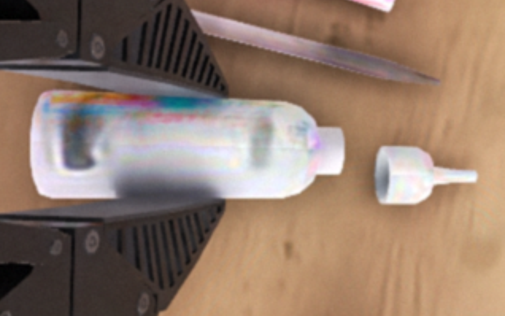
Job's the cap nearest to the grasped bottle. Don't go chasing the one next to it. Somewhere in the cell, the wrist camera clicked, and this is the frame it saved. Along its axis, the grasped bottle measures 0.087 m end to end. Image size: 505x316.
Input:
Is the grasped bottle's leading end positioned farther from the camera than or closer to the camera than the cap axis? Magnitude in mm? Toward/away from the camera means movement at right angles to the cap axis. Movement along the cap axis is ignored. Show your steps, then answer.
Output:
Leading end at (338, 151), cap at (382, 174)
Gap along the axis ≈ 15.9 mm
Pushed straight in, it lands at (384, 152)
Its miss has a component of 1.7 px closer to the camera
Scale that way ≈ 0.85 px/mm
Offset = 1.7 / 0.85 = 2.0 mm
Final answer: 2.0 mm closer
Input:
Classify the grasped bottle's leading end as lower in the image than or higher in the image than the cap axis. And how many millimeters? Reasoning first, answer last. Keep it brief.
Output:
Leading end at (338, 151), cap at (382, 174)
Gap along the axis ≈ 15.9 mm
Pushed straight in, it lands at (384, 152)
Its miss has a component of 22.5 px up in the image
Scale that way ≈ 2.92 px/mm
Offset = 22.5 / 2.92 = 7.7 mm
Final answer: 7.7 mm higher
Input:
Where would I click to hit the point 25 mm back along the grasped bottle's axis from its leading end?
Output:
(261, 149)
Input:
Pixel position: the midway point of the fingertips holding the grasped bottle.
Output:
(183, 147)
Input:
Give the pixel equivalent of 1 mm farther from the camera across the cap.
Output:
0.8
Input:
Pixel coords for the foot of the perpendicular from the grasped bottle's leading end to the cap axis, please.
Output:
(336, 174)
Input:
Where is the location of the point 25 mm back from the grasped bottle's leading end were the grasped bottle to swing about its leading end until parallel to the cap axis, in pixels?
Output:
(261, 148)
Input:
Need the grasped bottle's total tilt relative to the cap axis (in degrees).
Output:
0
